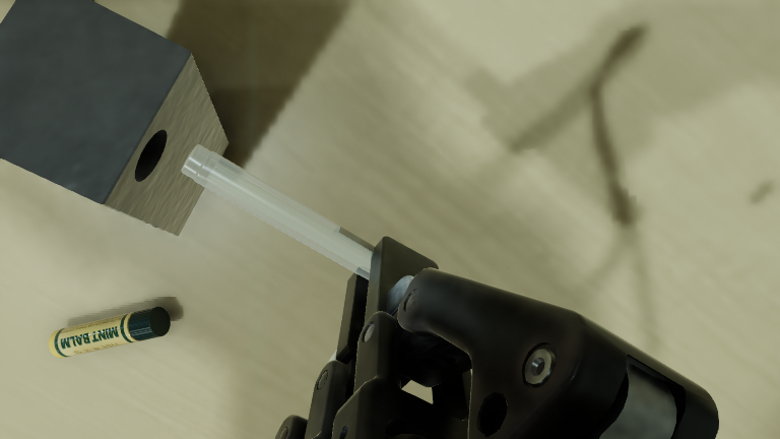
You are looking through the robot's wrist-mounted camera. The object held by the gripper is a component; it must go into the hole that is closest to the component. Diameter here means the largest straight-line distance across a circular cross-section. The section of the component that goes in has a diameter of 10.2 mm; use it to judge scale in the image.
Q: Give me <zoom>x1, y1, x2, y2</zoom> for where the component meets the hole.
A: <zoom>60, 20, 320, 280</zoom>
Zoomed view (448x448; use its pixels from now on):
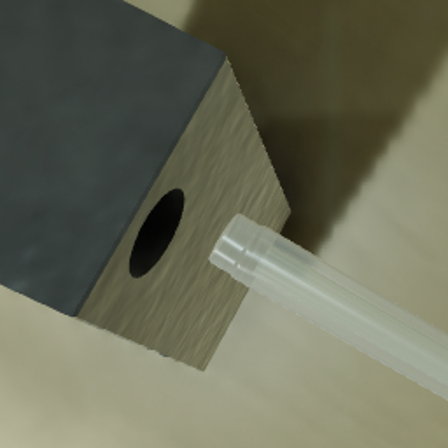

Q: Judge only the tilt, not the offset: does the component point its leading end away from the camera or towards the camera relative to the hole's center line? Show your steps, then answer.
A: If it were straight, the component would be seen about 76° from end-on
It's seen about 84° from end-on
Its rear end leans 84 - 76 = 8° away from the camera, so its leading end points towards the camera
Answer: towards

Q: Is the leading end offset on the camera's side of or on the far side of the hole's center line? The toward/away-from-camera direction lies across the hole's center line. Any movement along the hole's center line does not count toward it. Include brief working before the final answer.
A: Leading end at (223, 236), hole at (157, 233)
Gap along the axis ≈ 8.7 mm
Pushed straight in, it lands at (174, 213)
Its miss has a component of 5.2 px away from the camera
Scale that way ≈ 1.99 px/mm
Offset = 5.2 / 1.99 = 2.6 mm
Answer: far side

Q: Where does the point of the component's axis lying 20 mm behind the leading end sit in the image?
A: (330, 298)

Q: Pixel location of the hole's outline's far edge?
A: (172, 239)

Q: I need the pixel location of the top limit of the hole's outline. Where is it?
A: (180, 188)

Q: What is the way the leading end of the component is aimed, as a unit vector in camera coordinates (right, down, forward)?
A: [-0.82, -0.50, -0.26]

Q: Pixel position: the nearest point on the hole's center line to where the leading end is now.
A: (207, 257)
